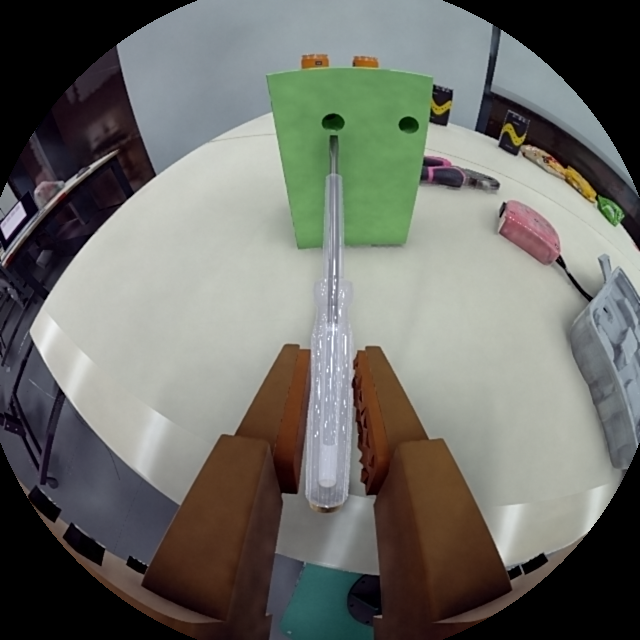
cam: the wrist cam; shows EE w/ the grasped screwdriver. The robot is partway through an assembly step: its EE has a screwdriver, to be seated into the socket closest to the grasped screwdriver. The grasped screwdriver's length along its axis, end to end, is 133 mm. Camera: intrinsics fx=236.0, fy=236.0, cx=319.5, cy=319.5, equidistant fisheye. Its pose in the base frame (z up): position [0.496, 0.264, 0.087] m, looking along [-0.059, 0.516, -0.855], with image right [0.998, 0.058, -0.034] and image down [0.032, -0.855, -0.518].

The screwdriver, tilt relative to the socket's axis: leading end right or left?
right

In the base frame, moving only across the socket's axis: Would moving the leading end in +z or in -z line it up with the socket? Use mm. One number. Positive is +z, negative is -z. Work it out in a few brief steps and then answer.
Move right ≈ -0.2 mm, along [0.99, 0.10, -0.03]
Move down in the image ≈ -5.0 mm, along [-0.03, 0.00, -1.00]
z: -0.2 × -0.03 + -5.0 × -1.0 = 5.0 mm
Answer: 5.0

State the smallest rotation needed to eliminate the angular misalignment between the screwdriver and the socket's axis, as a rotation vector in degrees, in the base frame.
[-27, -3, 5]

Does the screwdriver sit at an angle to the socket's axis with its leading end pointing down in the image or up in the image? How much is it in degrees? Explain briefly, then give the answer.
Leading end at [333, 135]
50 mm back along its center line: [333, 249]
If it were straight, that would be at [354, 189]
The difference has a component of 72.0 px down in the image
At about 3.14 px/mm, that's 72.0 / 3.14 = 22.9 mm
Its rear end leans asin(22.9 / 50) = 27° that way, so its leading end points up in the image
Answer: 27 degrees up

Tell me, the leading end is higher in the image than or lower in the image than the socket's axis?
lower

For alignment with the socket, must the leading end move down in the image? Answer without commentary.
no

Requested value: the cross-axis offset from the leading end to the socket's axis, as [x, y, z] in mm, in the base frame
[-0.1, 0.0, 5.0]
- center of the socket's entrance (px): [333, 122]
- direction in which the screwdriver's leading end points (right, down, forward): [0.02, -1.00, 0.07]
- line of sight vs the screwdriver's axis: 41 degrees

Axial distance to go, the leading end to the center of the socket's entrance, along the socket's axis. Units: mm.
Hard to tell from nearly end-on: about 0 to 8 mm. A look from the side would settle it.
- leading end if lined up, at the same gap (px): [333, 123]
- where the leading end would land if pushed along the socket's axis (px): [333, 134]
